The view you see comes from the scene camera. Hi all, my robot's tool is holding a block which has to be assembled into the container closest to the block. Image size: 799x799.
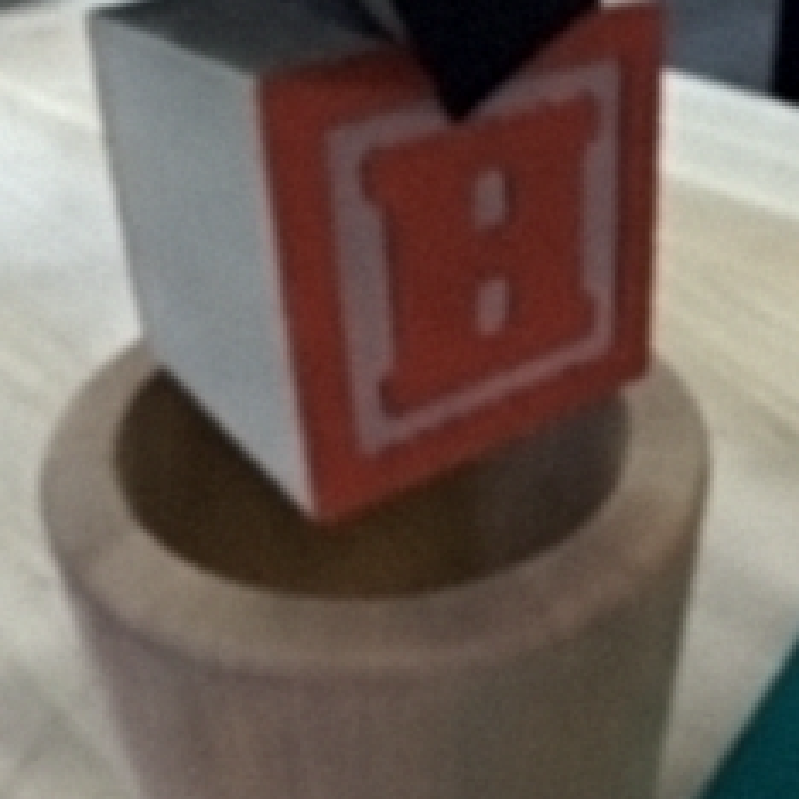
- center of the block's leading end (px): [383, 359]
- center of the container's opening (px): [370, 416]
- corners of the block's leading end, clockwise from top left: [144, 347], [426, 246], [650, 374], [319, 529]
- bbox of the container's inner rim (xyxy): [114, 294, 629, 596]
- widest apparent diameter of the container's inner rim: 515 px
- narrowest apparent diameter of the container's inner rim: 299 px
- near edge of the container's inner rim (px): [380, 595]
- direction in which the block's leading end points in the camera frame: [0.02, 0.83, 0.56]
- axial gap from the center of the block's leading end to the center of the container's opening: 8.0 mm
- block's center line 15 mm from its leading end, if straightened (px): [374, 181]
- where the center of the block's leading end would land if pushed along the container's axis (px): [387, 442]

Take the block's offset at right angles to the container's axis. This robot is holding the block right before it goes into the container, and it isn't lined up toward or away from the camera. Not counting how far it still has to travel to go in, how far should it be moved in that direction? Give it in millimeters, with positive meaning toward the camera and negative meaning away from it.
-4.0 mm

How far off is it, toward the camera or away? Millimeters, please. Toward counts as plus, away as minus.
+4.0 mm

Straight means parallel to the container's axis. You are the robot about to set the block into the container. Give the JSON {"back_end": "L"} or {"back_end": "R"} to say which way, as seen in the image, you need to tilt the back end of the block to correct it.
{"back_end": "R"}

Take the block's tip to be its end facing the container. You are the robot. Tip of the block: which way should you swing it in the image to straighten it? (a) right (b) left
b

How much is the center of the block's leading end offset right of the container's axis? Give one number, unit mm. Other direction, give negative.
1.3

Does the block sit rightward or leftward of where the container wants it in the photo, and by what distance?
Rightward, 1.3 mm
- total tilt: 2°
